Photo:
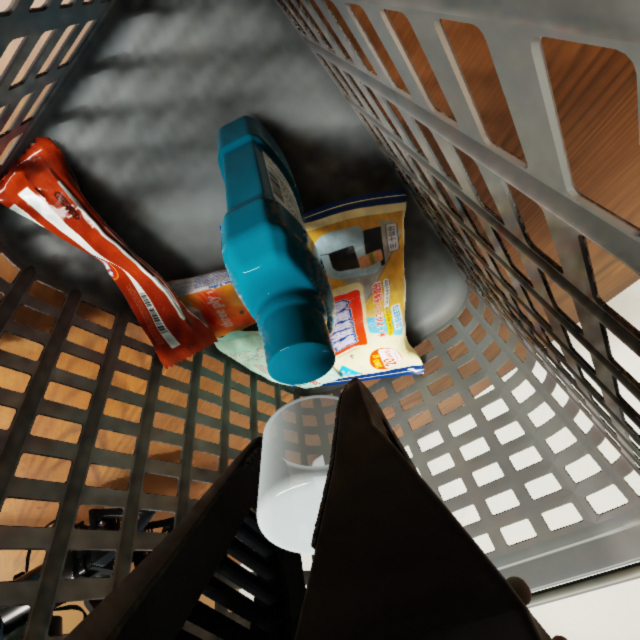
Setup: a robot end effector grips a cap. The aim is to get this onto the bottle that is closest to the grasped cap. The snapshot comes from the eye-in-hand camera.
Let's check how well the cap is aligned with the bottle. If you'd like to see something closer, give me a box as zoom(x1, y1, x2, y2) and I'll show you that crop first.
zoom(190, 290, 440, 540)
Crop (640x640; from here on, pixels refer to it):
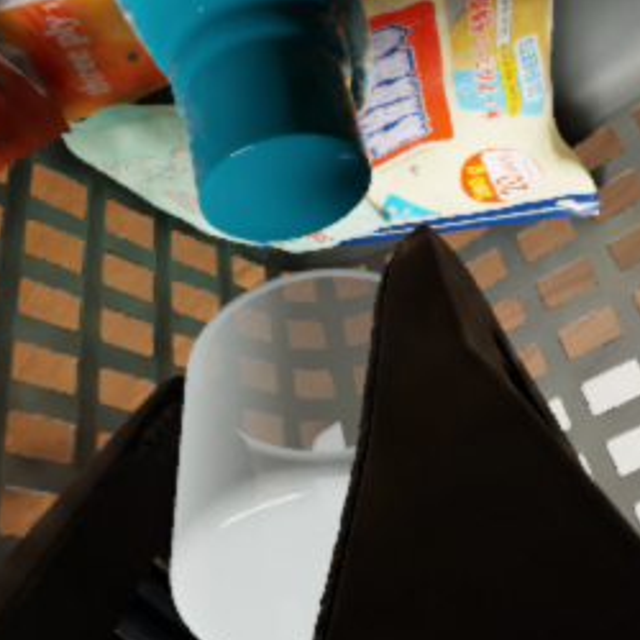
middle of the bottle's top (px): (287, 197)
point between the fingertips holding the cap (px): (304, 342)
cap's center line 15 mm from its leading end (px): (337, 480)
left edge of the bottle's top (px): (200, 216)
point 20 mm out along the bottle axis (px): (314, 320)
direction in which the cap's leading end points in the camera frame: [-0.08, -0.51, 0.86]
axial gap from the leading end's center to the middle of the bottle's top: 2.97 cm
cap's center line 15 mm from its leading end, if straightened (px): (354, 497)
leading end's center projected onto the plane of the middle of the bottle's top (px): (284, 173)

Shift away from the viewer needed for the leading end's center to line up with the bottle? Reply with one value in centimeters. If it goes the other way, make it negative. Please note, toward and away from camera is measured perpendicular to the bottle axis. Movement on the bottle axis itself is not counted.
0.58

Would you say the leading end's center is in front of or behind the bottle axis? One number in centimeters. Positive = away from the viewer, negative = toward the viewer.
-0.58

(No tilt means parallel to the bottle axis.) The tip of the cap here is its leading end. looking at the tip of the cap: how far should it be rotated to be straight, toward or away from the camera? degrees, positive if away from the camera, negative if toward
-17°

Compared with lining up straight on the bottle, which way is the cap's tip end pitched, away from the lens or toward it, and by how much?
Away from the lens, 17°

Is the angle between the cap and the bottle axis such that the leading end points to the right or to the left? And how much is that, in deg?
right, 5°
